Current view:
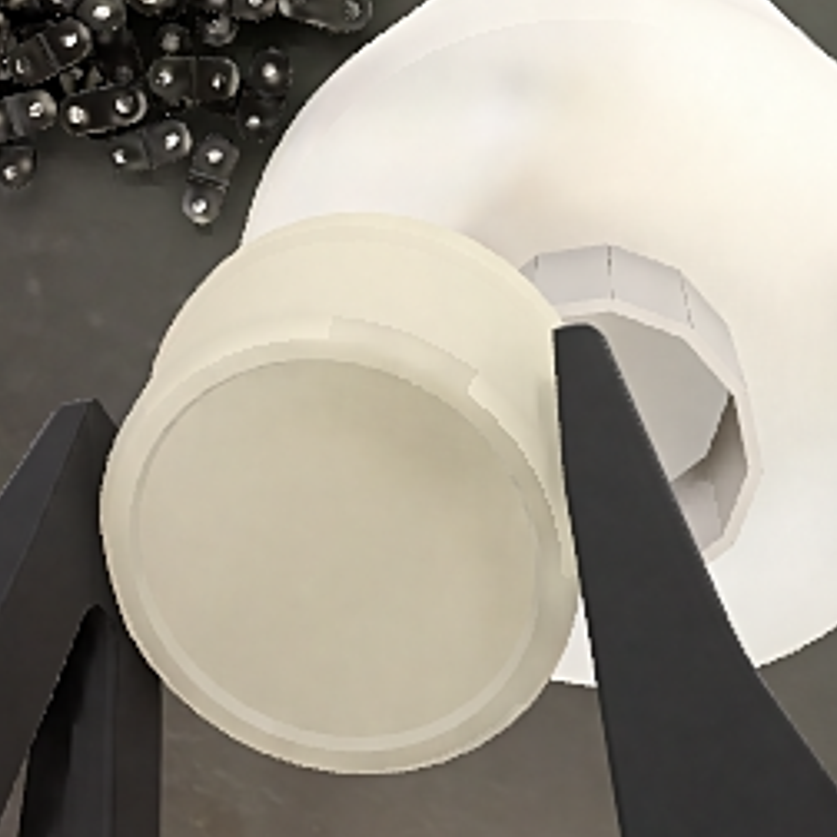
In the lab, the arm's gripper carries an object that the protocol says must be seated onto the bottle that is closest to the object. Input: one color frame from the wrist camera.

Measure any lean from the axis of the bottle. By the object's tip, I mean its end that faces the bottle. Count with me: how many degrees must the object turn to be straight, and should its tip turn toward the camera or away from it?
2 degrees, away from the camera.

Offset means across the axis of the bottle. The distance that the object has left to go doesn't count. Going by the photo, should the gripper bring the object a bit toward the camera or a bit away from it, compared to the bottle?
A bit away from the camera, 7 mm.

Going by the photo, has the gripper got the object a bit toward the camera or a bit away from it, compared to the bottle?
A bit toward the camera, 7 mm.

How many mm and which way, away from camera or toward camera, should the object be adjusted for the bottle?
7 mm away from the camera.

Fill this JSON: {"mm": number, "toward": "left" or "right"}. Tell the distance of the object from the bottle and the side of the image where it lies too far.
{"mm": 22, "toward": "left"}
